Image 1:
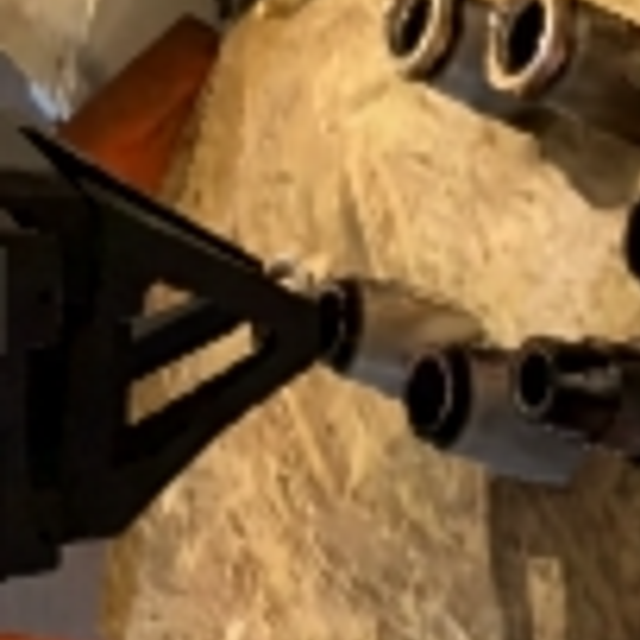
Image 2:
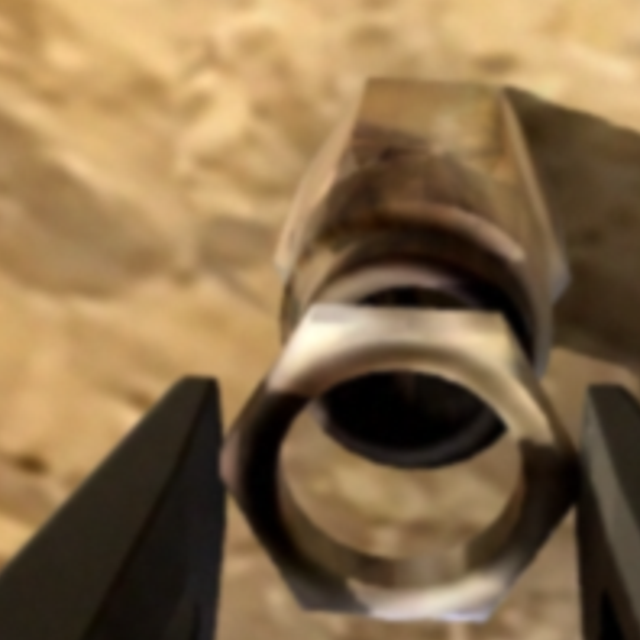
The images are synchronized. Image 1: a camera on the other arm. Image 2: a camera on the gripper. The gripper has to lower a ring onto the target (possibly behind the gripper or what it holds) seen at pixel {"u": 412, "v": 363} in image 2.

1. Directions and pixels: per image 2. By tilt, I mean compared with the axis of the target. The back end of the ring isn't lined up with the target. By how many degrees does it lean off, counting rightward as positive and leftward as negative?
+2°
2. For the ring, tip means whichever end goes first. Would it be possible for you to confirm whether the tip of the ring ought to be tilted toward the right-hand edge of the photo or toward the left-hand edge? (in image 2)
It ought to be tilted toward the right-hand edge.
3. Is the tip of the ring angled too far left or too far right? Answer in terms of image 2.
Too far left
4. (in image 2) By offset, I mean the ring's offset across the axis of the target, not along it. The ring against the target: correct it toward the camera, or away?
toward the camera
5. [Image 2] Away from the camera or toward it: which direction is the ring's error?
Away from the camera.
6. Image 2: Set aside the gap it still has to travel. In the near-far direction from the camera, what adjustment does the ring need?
Move it nearer the camera.
